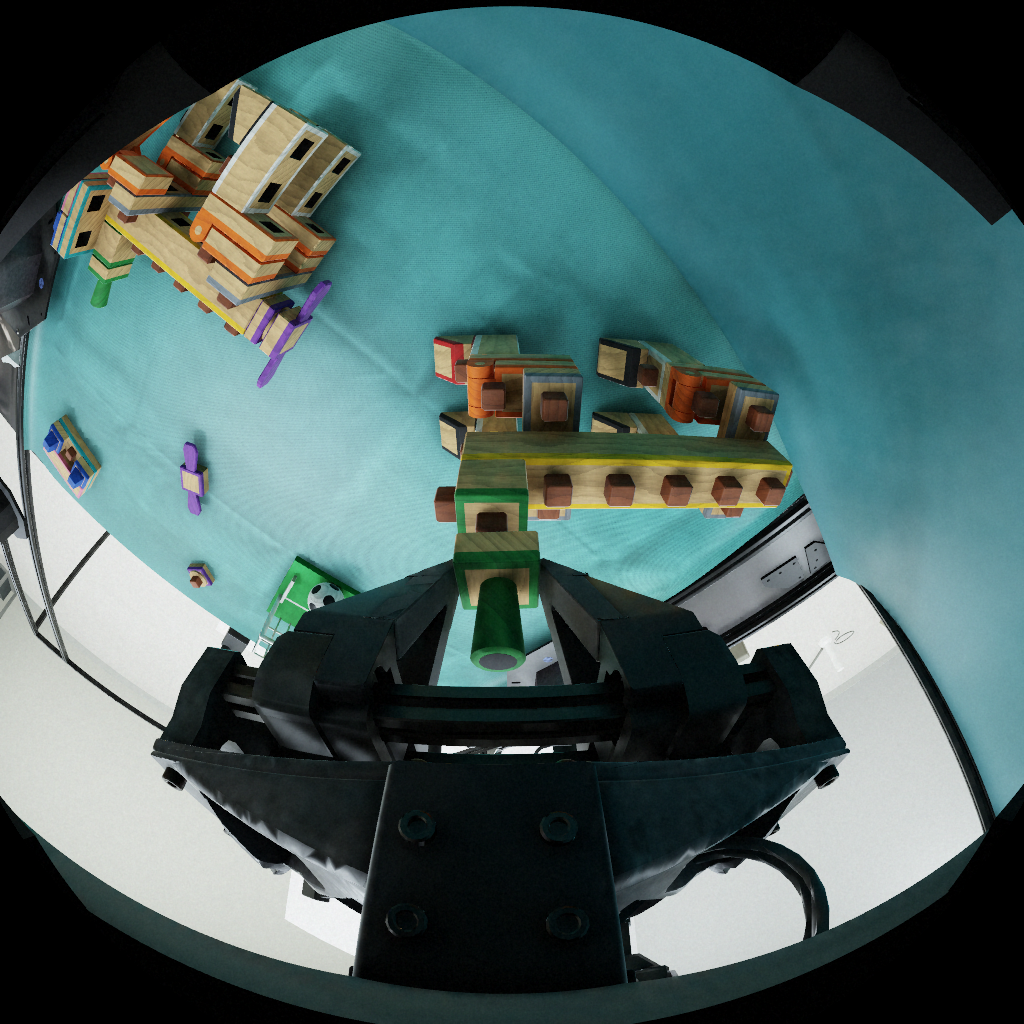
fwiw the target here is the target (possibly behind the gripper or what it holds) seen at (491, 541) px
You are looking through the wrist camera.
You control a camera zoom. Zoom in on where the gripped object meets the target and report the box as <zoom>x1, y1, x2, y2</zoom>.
<zoom>400, 510, 570, 680</zoom>
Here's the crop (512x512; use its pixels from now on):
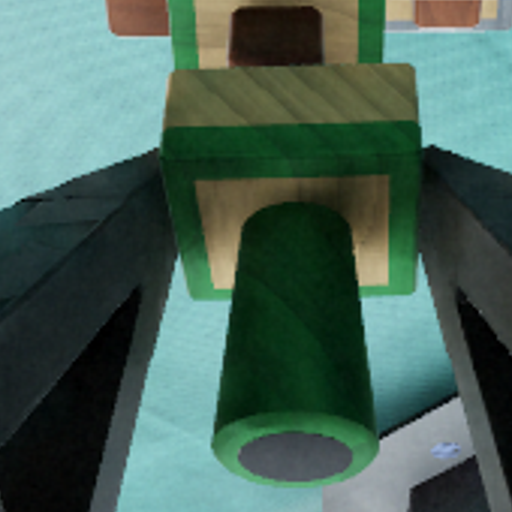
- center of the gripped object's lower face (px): [296, 141]
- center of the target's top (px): [275, 93]
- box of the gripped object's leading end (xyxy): [166, 56, 415, 214]
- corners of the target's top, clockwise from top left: [227, 58], [321, 57], [321, 127], [232, 127]
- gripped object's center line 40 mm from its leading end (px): [295, 403]
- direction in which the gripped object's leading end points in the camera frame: [-0.02, -0.68, 0.73]

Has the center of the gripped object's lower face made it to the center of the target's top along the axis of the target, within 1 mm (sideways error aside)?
no
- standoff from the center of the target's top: 8 mm
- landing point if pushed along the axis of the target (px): [297, 104]

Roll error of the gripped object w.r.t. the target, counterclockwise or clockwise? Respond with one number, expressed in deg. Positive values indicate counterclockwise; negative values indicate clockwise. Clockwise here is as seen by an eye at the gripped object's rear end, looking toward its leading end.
+1.9

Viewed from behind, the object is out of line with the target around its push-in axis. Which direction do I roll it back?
Clockwise

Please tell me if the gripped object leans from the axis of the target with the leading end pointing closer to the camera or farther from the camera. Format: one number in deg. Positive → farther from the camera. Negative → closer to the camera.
-6.9

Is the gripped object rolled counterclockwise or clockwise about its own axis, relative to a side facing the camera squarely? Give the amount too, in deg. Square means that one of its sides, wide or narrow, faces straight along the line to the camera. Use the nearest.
counterclockwise, 3.1°

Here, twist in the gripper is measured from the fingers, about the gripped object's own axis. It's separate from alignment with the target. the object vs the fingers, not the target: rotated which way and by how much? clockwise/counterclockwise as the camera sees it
counterclockwise, 1.9°

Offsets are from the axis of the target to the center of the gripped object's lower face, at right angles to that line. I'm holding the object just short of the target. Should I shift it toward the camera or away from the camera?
I should shift it toward the camera.

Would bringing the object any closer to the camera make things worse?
No
